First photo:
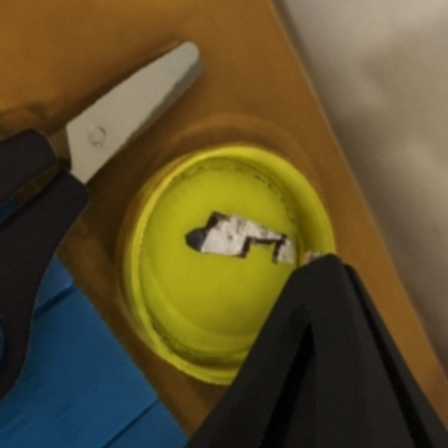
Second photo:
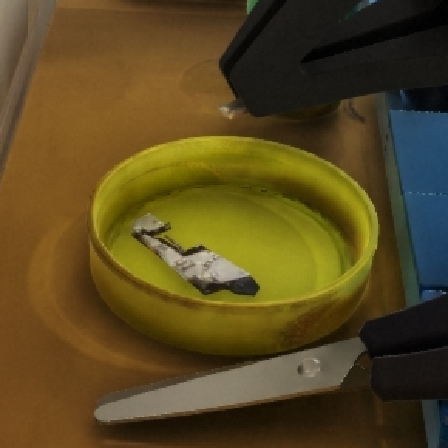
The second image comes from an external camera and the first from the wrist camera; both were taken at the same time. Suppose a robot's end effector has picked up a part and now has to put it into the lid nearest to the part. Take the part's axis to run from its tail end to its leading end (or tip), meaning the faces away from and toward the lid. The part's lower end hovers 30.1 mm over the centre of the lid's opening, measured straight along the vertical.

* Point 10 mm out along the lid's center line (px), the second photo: (234, 179)
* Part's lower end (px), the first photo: (307, 266)
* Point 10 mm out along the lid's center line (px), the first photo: (265, 267)
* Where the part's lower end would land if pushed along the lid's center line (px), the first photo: (245, 260)

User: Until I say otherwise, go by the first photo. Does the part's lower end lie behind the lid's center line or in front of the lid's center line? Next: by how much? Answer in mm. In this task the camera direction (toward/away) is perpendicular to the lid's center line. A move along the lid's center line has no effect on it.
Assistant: 0 mm
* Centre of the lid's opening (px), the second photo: (232, 212)
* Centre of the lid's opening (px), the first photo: (246, 265)
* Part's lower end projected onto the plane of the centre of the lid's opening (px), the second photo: (230, 215)
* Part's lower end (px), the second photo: (236, 113)
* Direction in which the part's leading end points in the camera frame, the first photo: [-0.58, -0.10, 0.81]
